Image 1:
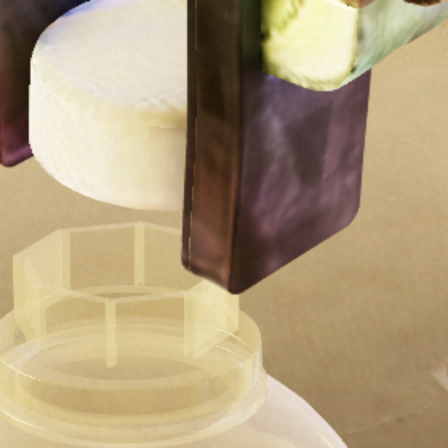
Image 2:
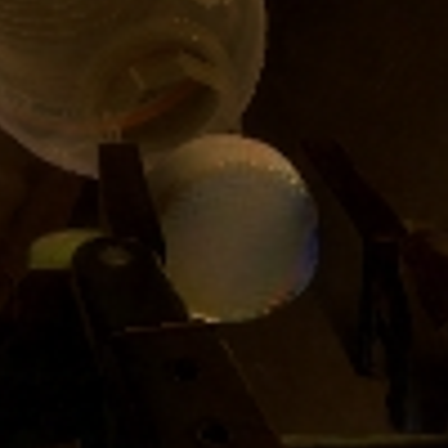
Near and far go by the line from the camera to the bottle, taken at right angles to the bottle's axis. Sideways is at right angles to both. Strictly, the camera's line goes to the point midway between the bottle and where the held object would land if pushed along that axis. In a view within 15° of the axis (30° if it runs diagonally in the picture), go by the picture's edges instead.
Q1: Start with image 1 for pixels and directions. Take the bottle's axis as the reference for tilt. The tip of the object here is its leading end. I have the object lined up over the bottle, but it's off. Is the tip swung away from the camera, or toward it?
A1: Away from the camera.
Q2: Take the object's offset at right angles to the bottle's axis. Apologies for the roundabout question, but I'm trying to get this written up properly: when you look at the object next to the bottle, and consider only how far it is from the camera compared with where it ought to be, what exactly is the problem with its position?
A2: It's too far from the camera
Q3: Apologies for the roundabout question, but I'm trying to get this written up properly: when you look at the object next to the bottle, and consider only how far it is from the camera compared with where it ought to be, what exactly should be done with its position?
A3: Move it closer to the camera
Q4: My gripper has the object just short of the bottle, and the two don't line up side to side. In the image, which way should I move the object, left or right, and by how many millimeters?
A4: Left, 4.3 mm
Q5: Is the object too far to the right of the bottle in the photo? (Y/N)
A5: Y
